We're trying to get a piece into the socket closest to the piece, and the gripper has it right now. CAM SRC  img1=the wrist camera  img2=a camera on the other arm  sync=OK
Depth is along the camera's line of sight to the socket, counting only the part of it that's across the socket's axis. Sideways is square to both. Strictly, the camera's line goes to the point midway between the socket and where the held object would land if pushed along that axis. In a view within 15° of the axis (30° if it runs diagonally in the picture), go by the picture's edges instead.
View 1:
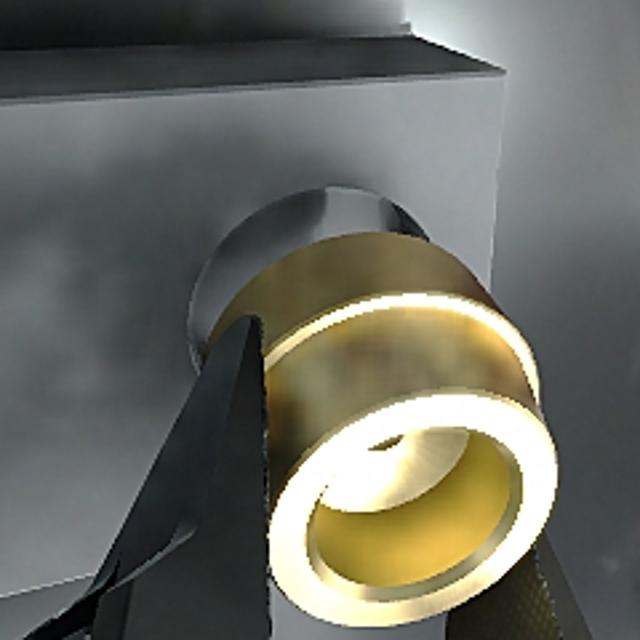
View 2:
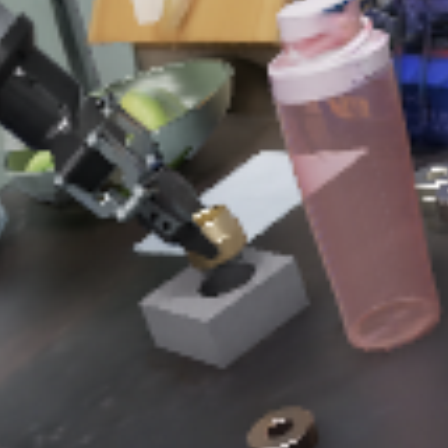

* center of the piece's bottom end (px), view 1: (352, 363)
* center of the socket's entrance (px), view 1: (321, 313)
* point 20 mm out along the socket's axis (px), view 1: (365, 381)
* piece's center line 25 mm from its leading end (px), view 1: (411, 503)
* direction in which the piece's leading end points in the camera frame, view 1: [-0.26, -0.41, 0.88]
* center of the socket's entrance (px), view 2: (227, 279)
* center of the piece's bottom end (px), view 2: (219, 252)
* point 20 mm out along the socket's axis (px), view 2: (218, 253)
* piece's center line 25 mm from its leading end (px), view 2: (204, 220)
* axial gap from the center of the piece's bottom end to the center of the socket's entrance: 19.2 mm
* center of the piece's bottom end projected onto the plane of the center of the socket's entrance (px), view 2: (228, 277)
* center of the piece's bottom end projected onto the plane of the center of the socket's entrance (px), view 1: (310, 300)
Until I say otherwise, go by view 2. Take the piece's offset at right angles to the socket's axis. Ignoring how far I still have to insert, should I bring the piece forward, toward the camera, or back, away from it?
I should bring it forward.
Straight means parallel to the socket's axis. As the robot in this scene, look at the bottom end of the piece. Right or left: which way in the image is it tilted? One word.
right
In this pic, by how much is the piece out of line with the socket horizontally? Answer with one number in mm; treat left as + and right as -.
-1.4 mm
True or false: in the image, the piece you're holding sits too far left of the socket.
False
